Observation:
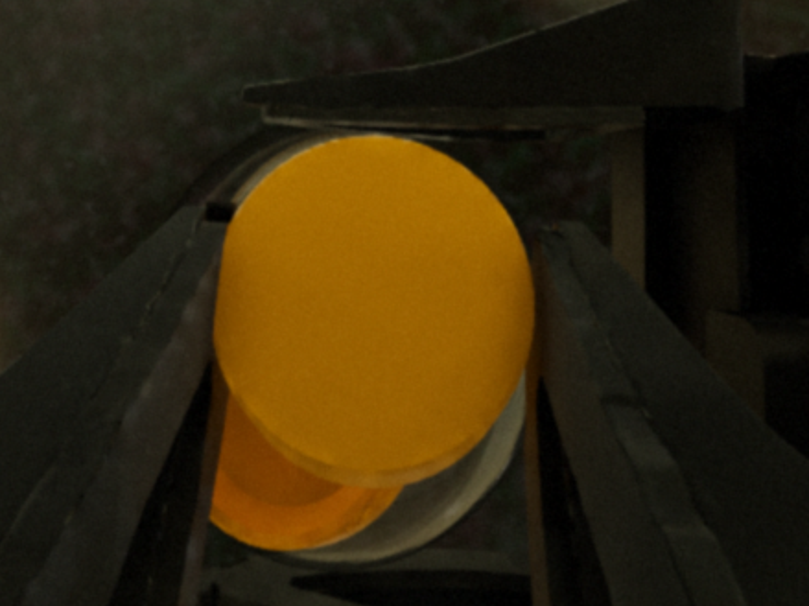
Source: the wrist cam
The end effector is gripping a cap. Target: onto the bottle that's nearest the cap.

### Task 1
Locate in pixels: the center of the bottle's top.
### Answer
(283, 422)

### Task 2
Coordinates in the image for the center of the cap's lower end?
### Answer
(371, 317)

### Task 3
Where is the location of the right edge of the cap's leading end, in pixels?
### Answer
(520, 319)

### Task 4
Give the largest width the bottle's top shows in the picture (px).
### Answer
253 px

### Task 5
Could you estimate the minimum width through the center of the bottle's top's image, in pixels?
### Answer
225 px

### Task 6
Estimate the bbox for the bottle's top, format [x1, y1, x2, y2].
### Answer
[170, 300, 396, 552]

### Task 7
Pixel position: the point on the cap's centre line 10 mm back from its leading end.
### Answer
(371, 295)

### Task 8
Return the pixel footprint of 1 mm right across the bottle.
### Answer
9.1

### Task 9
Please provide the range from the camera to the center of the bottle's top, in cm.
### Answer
12.3 cm

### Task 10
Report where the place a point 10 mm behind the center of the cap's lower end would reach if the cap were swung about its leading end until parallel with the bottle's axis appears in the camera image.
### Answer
(367, 329)

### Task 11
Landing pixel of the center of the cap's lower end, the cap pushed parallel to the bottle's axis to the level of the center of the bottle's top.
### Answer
(376, 302)

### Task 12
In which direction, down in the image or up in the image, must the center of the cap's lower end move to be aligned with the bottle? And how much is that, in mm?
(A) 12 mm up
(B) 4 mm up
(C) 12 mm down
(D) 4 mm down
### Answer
C

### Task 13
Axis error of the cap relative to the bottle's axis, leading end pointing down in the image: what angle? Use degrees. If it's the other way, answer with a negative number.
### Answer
16
